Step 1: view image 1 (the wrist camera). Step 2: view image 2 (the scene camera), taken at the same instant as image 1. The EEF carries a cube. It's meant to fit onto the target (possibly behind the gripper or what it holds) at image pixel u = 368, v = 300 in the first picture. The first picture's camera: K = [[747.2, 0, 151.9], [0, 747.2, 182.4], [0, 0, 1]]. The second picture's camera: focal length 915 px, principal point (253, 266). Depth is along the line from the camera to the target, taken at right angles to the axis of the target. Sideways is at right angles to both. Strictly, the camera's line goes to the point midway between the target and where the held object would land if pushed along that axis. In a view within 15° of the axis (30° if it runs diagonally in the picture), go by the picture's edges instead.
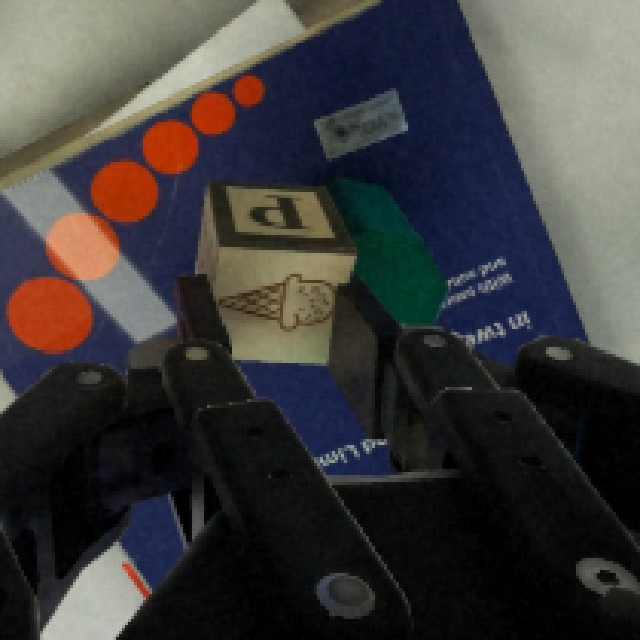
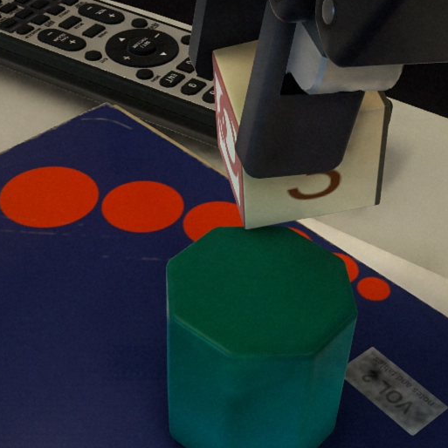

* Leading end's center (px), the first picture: (257, 237)
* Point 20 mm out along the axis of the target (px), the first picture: (386, 342)
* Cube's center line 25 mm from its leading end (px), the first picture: (274, 296)
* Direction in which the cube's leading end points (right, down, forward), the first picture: [-0.02, -0.45, 0.89]
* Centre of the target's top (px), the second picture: (260, 285)
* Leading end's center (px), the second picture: (296, 174)
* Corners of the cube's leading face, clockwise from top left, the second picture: (217, 145), (342, 123), (380, 205), (244, 231)
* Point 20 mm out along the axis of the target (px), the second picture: (267, 209)
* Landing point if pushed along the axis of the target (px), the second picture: (295, 184)
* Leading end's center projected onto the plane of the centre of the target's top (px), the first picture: (256, 232)
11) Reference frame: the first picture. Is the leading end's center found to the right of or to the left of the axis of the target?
Left
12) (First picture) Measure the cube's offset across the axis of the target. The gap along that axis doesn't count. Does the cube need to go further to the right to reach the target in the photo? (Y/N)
Y
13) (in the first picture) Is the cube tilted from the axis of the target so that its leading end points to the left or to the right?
Left
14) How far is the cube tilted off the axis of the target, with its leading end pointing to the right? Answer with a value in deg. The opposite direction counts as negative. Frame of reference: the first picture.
-2
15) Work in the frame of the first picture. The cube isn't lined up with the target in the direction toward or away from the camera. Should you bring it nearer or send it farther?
Farther
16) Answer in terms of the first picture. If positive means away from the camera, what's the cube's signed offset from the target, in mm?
-28 mm
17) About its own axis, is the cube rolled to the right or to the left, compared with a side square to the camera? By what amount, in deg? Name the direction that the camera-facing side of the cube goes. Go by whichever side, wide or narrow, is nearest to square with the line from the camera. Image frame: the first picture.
Right, 22°
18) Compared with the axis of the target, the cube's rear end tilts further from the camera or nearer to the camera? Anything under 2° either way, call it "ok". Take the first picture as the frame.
Further
